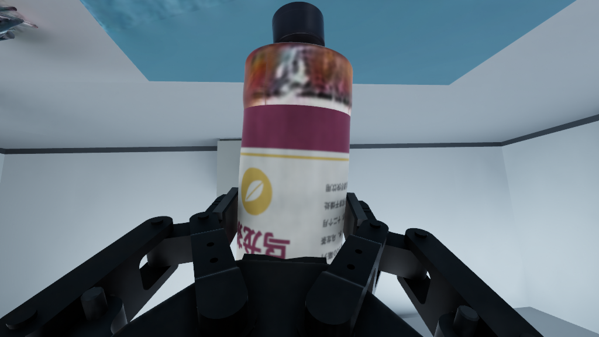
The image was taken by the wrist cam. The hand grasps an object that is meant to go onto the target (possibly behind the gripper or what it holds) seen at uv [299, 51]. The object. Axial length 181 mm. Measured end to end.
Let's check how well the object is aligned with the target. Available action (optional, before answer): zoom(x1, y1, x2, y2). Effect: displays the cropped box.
zoom(160, 0, 440, 280)
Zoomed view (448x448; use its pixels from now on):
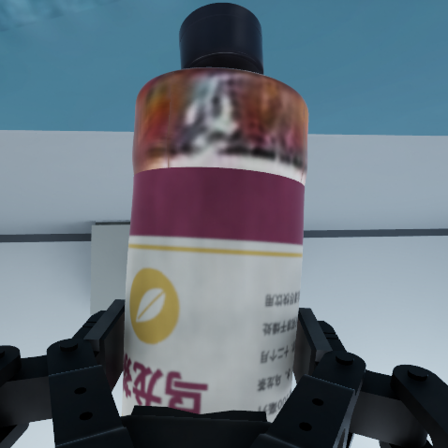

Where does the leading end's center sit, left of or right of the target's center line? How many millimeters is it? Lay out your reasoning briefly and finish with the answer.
Leading end at (222,101), target at (222,82)
Gap along the axis ≈ 5.8 mm
Pushed straight on, it lands at (222,87)
Its miss has a component of 0.9 px left
Scale that way ≈ 2.69 px/mm
Offset = 0.9 / 2.69 = 0.3 mm
Final answer: Left, 0.3 mm

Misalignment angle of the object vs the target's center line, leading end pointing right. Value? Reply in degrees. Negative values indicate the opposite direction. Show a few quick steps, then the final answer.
Leading end at (222,101)
50 mm back along its center line: (215,235)
If it were straight, that would be at (228,231)
The difference has a component of 13.8 px left
At about 2.73 px/mm, that's 13.8 / 2.73 = 5.1 mm
Its tail end leans asin(5.1 / 50) = 6° that way, so its leading end points right
Final answer: 6

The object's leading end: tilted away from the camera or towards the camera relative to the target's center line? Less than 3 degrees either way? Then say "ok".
Towards

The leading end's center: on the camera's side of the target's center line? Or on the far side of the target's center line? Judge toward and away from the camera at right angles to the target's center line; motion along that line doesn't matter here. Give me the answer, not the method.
Far side

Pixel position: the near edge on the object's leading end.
(218,62)

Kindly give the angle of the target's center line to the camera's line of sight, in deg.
55 degrees

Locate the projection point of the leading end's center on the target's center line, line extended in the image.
(223,96)
